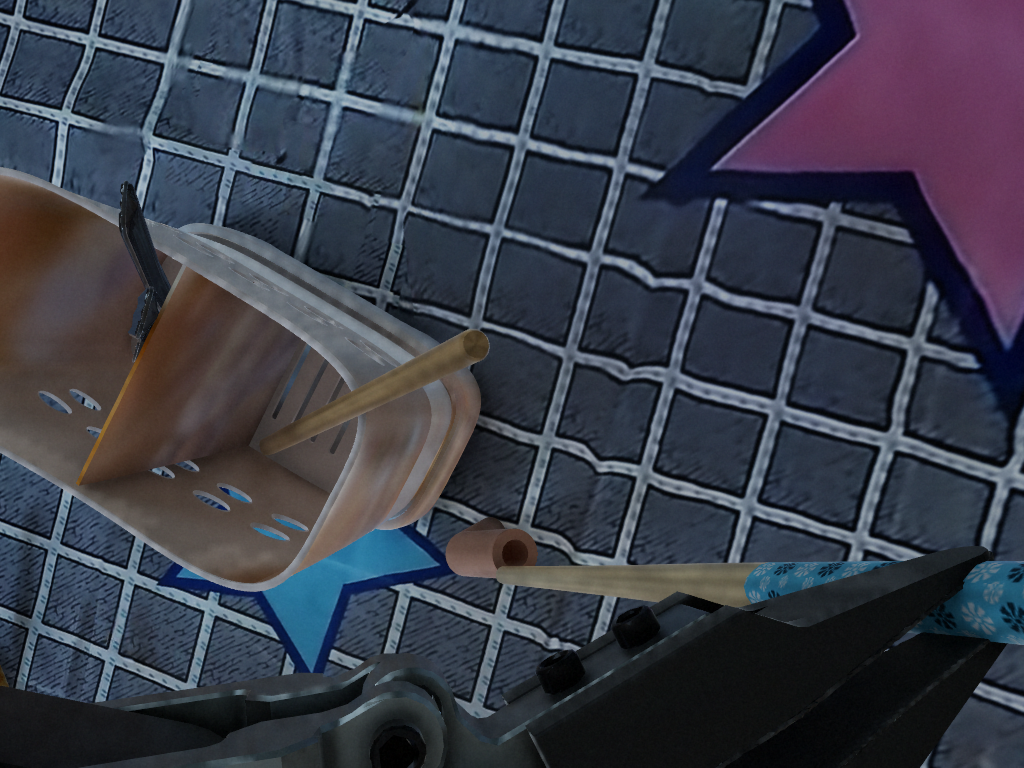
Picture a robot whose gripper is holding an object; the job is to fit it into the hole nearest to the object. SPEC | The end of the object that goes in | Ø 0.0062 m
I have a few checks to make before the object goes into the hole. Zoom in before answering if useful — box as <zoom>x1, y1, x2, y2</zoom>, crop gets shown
<zoom>430, 510, 560, 640</zoom>
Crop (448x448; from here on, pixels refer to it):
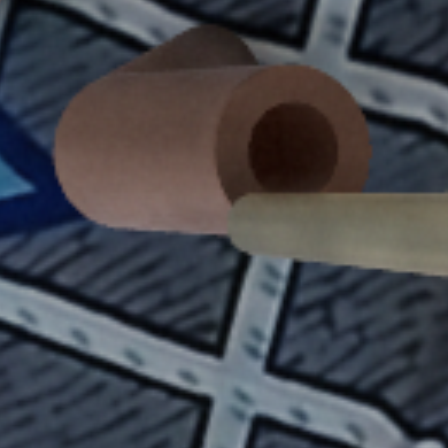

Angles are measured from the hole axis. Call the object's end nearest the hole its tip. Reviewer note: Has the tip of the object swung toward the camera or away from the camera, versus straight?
The tip has swung 7° away from the camera.

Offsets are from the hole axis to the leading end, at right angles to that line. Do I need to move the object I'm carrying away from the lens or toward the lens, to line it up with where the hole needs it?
I need to move it away from the lens.

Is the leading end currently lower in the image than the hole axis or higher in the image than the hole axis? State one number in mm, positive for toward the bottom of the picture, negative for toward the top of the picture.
7.0

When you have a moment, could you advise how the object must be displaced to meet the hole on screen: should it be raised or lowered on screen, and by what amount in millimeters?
Raised, 7.0 mm
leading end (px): [252, 223]
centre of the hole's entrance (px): [293, 151]
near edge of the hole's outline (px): [248, 149]
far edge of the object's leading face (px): [281, 224]
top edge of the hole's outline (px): [295, 101]
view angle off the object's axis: 16°
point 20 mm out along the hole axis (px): [380, 151]
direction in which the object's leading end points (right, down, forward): [-0.29, 0.18, 0.94]
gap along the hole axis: 2.8 mm
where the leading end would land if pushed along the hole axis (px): [241, 223]
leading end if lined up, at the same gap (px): [305, 151]
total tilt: 7°
